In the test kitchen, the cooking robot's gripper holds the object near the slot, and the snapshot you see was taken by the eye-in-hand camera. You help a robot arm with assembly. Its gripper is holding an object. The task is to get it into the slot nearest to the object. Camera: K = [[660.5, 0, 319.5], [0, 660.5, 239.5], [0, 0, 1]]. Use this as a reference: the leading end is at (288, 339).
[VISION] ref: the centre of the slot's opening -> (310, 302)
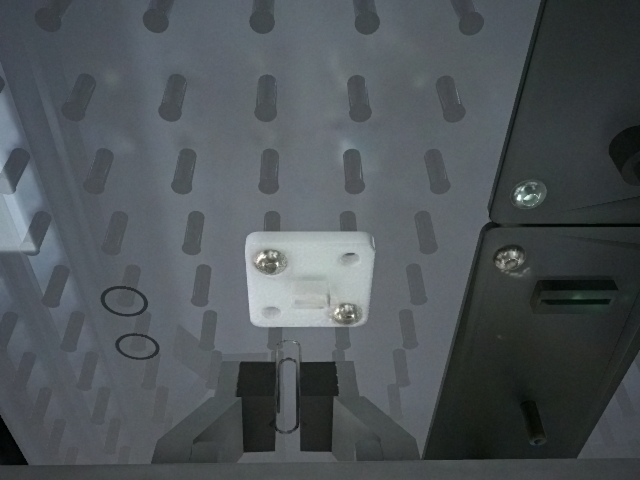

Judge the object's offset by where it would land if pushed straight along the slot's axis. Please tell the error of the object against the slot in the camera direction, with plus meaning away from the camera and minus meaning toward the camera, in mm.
-2.2 mm

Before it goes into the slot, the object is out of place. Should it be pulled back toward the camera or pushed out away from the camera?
Pushed out

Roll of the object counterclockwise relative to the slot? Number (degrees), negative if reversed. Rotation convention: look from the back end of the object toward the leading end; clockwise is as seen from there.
0

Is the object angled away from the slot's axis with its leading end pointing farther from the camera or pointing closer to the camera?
farther

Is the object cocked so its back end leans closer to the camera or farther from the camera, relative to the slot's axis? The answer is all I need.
closer

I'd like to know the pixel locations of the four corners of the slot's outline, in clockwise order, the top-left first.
(295, 300), (326, 299), (325, 304), (295, 304)

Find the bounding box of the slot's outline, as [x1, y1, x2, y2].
[295, 299, 326, 304]

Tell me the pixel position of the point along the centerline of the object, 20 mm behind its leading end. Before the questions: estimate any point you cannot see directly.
(288, 390)

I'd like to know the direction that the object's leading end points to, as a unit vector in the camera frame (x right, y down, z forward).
[-0.04, -0.56, 0.82]

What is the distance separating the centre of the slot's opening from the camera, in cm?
21.0 cm

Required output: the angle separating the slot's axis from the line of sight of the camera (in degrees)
49

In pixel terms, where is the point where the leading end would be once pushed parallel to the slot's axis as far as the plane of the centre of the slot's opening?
(288, 297)
